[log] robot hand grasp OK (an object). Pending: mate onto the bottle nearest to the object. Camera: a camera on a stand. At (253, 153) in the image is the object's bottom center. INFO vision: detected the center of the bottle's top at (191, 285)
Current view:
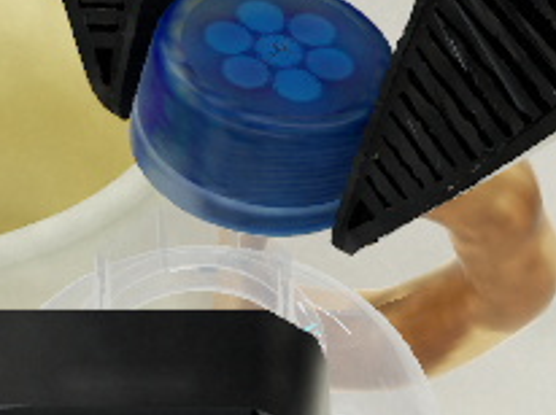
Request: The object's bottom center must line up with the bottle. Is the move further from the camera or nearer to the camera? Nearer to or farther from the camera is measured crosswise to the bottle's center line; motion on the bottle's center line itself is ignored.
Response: Nearer

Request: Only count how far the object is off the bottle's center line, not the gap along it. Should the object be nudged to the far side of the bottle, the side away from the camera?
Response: No

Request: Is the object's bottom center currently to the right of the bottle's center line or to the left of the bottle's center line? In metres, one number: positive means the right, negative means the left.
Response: 0.0087

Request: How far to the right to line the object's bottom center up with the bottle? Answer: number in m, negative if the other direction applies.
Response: -0.0087

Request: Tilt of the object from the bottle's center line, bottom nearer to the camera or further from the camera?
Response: Nearer

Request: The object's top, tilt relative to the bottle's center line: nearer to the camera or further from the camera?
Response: Further

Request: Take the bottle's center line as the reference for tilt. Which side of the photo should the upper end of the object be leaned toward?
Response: The left.

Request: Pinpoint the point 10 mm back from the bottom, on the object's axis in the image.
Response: (268, 91)

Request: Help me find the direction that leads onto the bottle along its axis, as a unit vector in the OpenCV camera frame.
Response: [0.02, 0.55, 0.83]

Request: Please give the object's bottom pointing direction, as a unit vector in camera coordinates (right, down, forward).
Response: [-0.20, 0.71, 0.67]

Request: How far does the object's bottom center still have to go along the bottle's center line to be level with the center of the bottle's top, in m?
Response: 0.0130 m

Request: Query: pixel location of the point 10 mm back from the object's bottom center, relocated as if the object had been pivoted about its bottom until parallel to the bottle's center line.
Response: (250, 103)

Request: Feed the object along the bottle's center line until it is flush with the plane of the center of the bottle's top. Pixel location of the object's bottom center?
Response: (257, 216)
